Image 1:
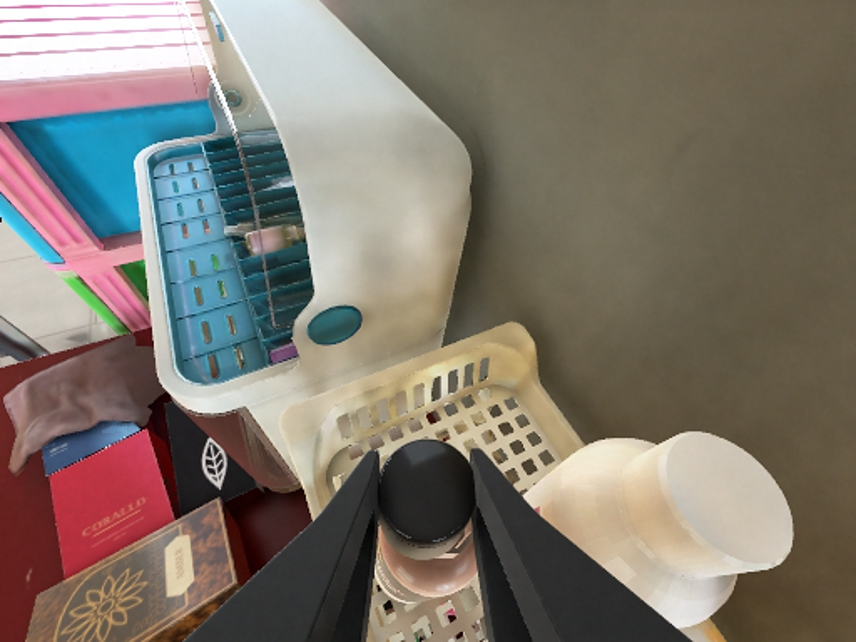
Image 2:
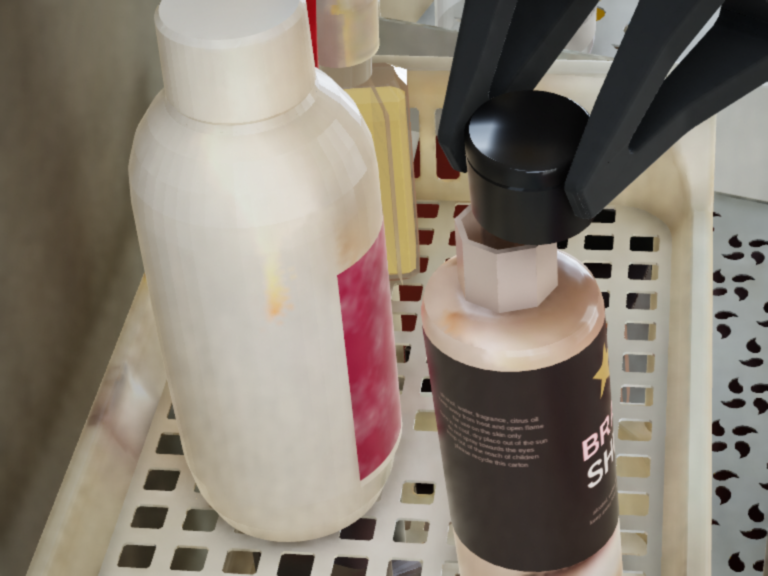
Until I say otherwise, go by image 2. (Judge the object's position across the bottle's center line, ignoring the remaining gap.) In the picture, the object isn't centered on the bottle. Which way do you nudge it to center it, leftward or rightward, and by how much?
Leftward, 6 mm

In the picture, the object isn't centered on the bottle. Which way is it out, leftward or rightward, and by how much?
Rightward, 6 mm

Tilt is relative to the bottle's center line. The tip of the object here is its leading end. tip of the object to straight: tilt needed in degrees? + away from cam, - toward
-6°

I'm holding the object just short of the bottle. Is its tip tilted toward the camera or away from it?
Away from the camera.

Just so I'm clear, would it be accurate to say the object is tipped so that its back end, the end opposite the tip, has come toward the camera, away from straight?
Yes

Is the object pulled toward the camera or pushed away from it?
pulled
